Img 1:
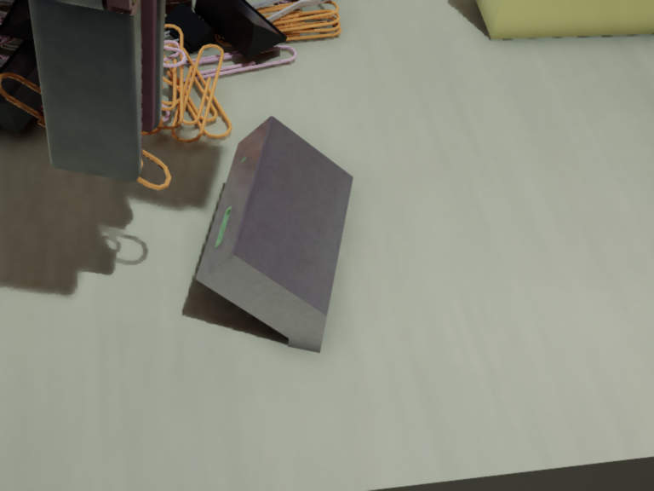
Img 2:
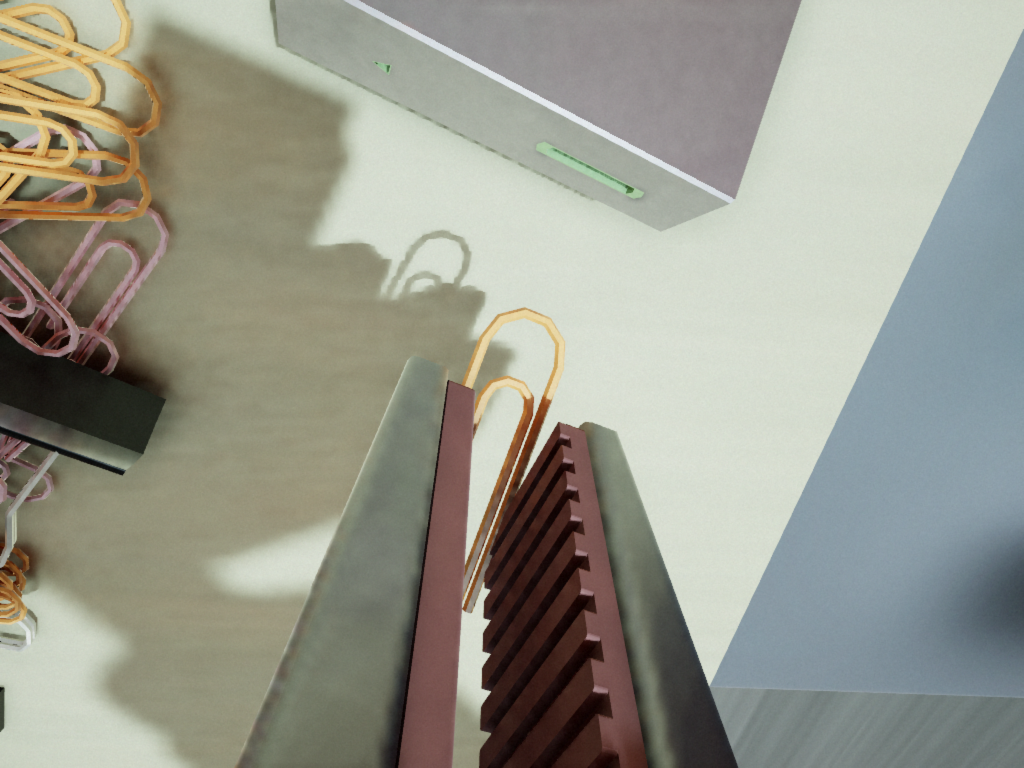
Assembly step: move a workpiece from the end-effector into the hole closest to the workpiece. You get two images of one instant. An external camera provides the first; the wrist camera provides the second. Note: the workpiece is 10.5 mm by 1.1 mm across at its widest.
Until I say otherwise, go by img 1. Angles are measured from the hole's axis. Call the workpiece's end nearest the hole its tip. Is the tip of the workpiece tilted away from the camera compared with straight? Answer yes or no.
no
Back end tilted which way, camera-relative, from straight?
Away from the camera.
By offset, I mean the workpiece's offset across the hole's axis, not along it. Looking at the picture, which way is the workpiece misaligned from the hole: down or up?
Up
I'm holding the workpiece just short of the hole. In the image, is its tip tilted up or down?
Up
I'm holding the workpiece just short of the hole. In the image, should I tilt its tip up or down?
Down
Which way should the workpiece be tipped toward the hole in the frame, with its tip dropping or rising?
dropping
